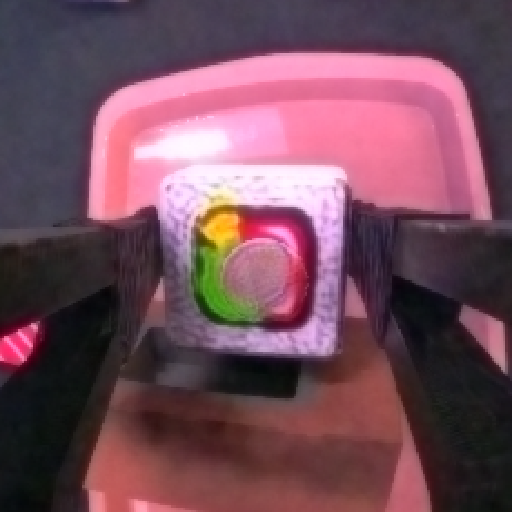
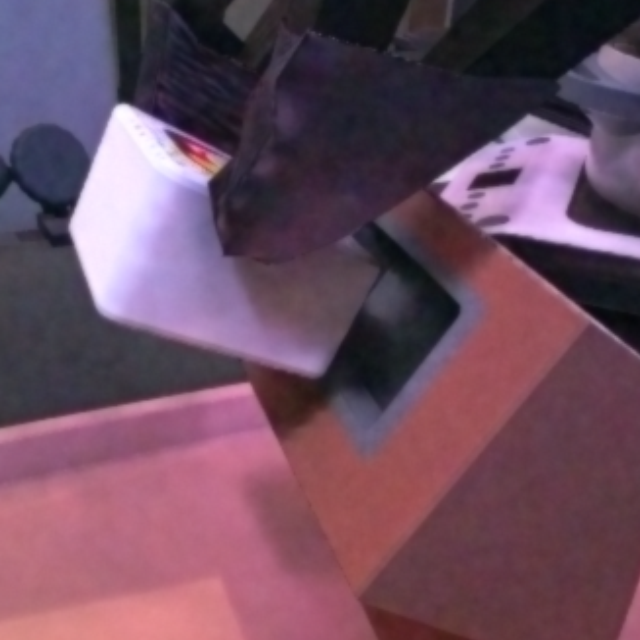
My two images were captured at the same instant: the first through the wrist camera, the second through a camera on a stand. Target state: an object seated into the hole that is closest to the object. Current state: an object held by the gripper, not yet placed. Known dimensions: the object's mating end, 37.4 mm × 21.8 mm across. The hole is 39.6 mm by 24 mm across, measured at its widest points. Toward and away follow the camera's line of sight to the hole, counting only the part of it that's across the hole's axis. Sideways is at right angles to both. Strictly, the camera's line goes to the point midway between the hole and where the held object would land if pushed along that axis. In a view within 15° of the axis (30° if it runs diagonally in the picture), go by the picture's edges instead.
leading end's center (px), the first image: (257, 339)
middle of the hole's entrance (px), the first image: (214, 360)
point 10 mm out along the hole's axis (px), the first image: (214, 322)
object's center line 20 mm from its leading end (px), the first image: (259, 252)
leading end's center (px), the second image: (317, 282)
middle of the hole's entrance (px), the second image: (367, 315)
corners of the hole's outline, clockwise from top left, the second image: (368, 213), (464, 308), (365, 434), (292, 319)
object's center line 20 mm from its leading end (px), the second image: (213, 241)
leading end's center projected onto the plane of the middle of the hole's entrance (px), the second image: (343, 298)
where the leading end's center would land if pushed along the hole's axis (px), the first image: (256, 361)
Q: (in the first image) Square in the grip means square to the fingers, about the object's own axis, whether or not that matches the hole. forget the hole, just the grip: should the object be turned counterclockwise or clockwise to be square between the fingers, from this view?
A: counterclockwise
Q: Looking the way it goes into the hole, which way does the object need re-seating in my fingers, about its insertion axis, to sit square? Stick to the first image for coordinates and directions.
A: Counterclockwise
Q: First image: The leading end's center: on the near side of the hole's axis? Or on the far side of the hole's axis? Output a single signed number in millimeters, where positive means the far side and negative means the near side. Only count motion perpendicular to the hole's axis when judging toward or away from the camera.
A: -0.3
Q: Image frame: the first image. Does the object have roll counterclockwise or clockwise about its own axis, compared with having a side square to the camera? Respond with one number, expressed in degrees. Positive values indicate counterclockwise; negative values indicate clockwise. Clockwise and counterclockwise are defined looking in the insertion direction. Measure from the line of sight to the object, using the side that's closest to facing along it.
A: -6
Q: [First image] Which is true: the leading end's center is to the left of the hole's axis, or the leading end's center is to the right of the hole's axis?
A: right
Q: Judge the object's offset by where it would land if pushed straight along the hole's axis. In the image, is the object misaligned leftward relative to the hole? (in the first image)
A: No
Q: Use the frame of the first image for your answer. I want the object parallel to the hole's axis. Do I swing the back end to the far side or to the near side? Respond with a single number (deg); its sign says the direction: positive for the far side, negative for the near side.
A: -8
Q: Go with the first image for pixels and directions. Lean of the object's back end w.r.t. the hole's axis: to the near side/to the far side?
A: far side
